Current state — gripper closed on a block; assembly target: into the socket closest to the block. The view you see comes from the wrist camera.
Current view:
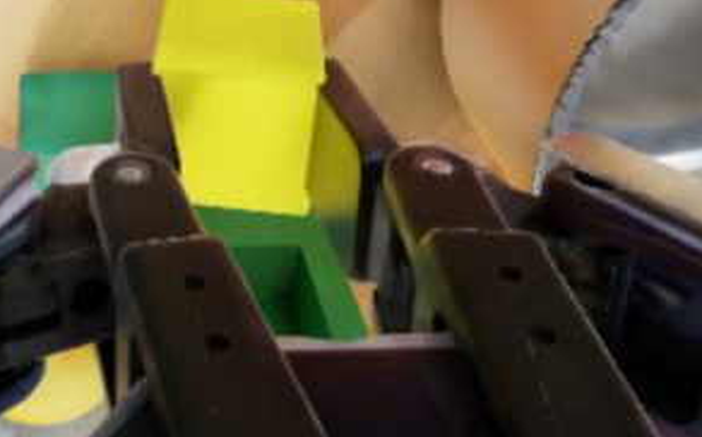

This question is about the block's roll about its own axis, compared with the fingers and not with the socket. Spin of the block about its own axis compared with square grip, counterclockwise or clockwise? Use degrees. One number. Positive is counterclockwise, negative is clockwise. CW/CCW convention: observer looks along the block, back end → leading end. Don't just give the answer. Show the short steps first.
Across its leading end, its midline runs from [154, 151] to [305, 166]
Square in the fingers, that would run from [154, 160] to [303, 157]
So it's rolled about 11° clockwise
Answer: -11

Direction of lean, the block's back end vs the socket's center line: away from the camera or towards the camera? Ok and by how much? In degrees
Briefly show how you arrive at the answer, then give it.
Leading end at [229, 159]
20 mm back along its center line: [236, 73]
If it were straight, that would be at [238, 73]
The difference has a component of 0.4 px towards the camera
At about 2.98 px/mm, that's 0.4 / 2.98 = 0.1 mm
Its back end leans asin(0.1 / 20) = 0° that way
Answer: 0 degrees

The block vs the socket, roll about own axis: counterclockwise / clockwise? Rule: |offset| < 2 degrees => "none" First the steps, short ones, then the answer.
Across its leading end, its midline runs from [154, 151] to [305, 166]
Matched to the socket, that would run from [154, 161] to [303, 156]
So it's rolled about 12° clockwise
Answer: clockwise

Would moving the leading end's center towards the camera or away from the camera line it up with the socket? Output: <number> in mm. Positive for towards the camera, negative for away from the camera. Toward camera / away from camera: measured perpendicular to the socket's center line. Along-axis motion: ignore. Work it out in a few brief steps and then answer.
Leading end at [229, 159], socket at [248, 296]
Gap along the axis ≈ 42.3 mm
Pushed straight in, it lands at [211, 313]
Its miss has a component of 23.0 px towards the camera
Scale that way ≈ 3.48 px/mm
Offset = 23.0 / 3.48 = 6.6 mm
Answer: -6.6
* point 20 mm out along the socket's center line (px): [258, 228]
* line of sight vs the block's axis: 51 degrees
